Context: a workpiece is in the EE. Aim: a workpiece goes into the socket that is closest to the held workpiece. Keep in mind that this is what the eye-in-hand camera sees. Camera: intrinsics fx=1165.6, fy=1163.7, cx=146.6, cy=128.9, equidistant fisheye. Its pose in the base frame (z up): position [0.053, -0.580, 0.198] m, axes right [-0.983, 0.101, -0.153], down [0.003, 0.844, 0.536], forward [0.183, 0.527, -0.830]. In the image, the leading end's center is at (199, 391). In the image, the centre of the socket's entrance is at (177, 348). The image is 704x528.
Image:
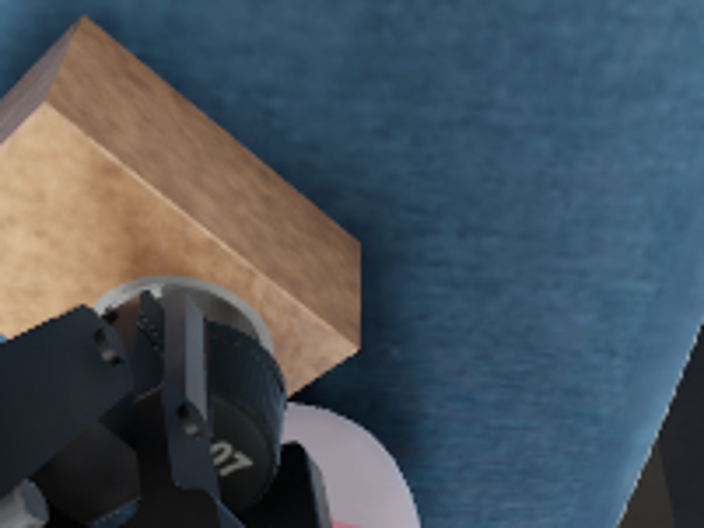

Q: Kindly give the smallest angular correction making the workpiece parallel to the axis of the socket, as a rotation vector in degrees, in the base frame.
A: [-9, 1, 0]
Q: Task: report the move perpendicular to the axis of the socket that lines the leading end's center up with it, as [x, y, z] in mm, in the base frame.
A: [7.4, 8.7, 0.0]
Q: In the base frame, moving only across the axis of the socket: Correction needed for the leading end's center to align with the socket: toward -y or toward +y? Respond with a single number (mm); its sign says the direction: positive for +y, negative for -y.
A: 8.7
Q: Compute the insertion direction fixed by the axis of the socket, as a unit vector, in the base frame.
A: [0.00, 0.00, -1.00]
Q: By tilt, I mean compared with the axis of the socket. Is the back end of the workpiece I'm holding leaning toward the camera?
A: Yes.
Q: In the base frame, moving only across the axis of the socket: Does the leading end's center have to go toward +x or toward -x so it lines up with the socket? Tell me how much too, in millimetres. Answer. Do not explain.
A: 7.4 mm +x
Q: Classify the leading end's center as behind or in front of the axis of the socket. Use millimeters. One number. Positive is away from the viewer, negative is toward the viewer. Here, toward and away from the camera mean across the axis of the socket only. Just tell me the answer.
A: -10.1
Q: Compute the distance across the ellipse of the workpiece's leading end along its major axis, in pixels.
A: 175
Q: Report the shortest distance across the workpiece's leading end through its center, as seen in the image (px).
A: 138
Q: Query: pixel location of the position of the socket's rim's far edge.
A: (167, 405)
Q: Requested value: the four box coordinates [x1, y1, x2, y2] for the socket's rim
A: [94, 284, 261, 407]
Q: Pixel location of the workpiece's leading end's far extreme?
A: (186, 456)
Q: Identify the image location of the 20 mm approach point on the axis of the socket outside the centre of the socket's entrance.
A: (162, 422)
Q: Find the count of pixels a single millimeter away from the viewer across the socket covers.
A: 3.6
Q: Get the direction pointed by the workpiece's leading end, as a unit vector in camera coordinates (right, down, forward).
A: [0.15, -0.41, 0.90]
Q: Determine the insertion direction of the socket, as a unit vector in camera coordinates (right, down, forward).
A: [0.15, -0.54, 0.83]
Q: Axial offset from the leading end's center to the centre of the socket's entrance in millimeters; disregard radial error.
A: 20.2 mm
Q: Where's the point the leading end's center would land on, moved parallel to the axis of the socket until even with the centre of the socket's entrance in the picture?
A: (212, 316)
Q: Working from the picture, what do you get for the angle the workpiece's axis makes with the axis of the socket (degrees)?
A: 8.6
